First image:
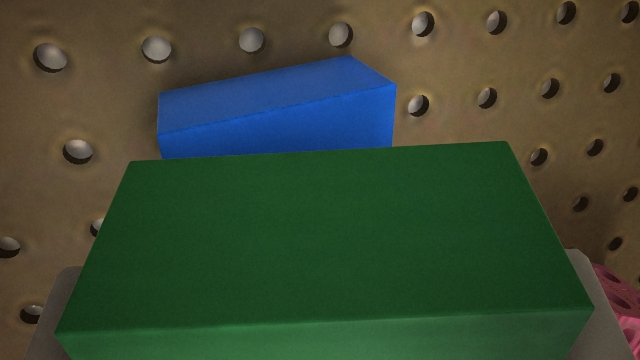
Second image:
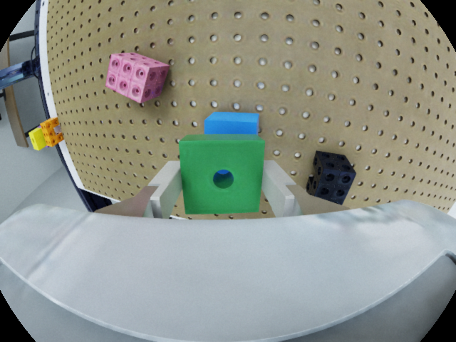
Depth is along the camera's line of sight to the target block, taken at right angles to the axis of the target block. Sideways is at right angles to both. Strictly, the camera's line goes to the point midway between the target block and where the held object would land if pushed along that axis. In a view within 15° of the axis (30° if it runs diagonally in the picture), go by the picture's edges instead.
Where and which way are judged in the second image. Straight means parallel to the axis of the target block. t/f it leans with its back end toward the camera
true
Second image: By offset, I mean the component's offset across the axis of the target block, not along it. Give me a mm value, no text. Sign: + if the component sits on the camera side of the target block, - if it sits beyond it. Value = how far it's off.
-4.3
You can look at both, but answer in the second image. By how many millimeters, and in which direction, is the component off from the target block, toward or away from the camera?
4.3 mm away from the camera
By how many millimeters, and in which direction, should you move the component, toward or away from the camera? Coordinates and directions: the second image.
4.3 mm toward the camera
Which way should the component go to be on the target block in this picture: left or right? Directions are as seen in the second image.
left
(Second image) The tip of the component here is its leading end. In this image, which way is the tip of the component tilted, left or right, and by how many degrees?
Left, 8 degrees
